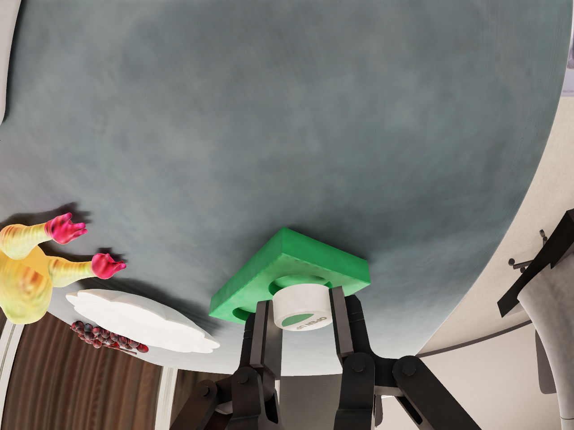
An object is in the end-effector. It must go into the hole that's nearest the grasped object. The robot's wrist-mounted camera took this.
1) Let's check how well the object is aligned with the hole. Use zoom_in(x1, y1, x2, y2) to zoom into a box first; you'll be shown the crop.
zoom_in(230, 200, 370, 340)
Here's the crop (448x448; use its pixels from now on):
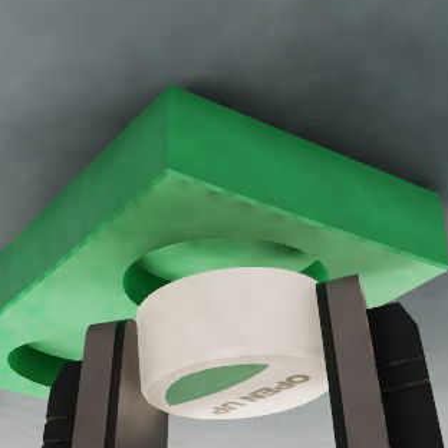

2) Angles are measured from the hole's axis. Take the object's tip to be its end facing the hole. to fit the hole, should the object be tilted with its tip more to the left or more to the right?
right

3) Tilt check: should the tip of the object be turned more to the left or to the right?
right

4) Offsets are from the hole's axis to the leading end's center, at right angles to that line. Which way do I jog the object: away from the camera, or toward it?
away

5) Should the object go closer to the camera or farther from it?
Farther

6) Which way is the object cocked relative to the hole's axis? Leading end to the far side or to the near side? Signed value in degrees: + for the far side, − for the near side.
1

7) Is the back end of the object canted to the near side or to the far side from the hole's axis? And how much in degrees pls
1 degree to the near side

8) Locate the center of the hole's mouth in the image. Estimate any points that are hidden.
x=226, y=287

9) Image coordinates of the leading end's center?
x=233, y=311

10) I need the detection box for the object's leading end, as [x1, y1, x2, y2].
[136, 266, 329, 348]

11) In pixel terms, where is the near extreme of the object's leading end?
x=233, y=267

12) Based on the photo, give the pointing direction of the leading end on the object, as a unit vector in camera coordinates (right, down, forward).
[-0.06, -0.73, 0.68]

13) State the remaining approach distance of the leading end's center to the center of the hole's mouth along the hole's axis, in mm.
9 mm

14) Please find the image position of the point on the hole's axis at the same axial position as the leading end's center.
x=226, y=332

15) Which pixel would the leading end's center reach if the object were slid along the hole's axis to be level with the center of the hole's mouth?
x=232, y=263
